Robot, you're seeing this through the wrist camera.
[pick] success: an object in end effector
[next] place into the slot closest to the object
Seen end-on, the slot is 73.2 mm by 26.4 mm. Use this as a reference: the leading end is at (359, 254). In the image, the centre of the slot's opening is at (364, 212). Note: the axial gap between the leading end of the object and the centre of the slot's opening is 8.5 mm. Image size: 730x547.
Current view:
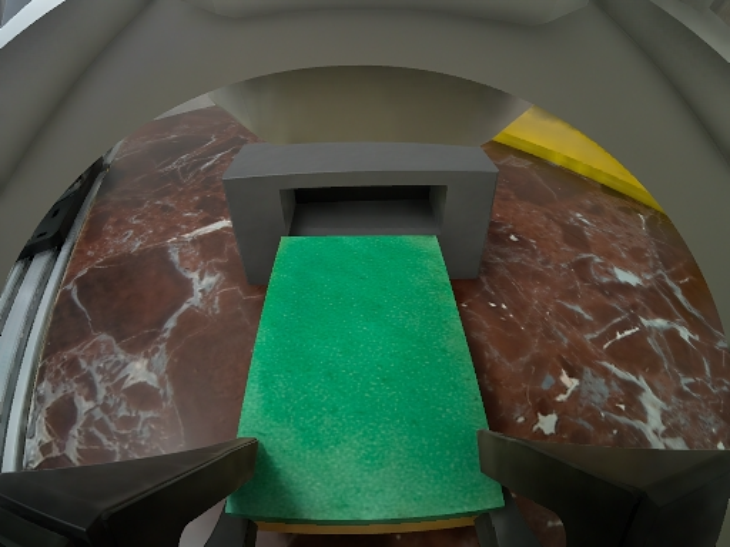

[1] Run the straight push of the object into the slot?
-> Not yet. Shift the object 3 mm right and 17 mm towards the camera. Then slide it straight in.
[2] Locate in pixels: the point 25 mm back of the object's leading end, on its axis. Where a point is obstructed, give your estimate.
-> (360, 291)
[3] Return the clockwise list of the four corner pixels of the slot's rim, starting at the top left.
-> (278, 189), (447, 184), (441, 234), (286, 239)
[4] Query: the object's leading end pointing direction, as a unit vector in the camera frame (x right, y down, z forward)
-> [-0.03, -0.64, 0.77]
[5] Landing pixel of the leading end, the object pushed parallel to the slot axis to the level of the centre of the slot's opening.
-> (358, 243)
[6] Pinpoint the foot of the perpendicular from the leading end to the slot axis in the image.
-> (364, 222)
